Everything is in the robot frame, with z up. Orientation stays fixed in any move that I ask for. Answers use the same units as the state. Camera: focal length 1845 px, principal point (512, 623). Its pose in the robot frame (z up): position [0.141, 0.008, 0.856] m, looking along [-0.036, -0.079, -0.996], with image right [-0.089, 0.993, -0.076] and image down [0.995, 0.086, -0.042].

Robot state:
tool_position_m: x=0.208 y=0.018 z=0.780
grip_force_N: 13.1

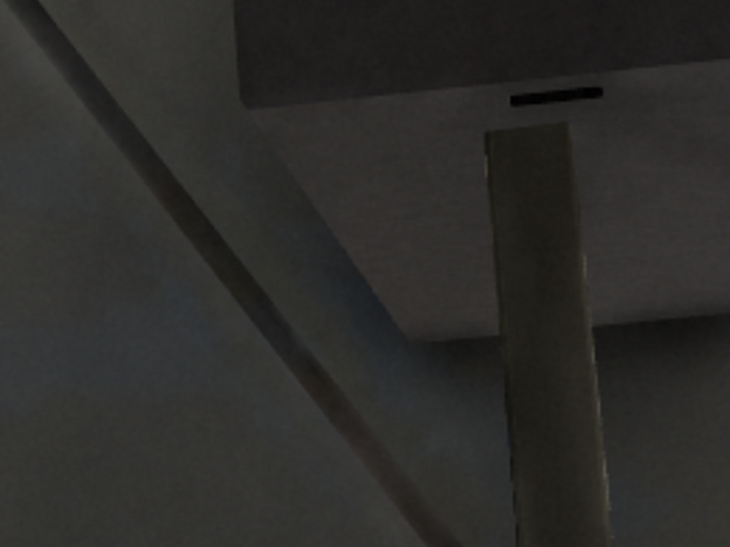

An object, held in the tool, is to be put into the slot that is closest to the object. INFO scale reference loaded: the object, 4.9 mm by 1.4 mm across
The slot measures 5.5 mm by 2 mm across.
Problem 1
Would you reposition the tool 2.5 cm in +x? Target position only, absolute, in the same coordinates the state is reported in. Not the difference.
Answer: x=0.233 y=0.018 z=0.780
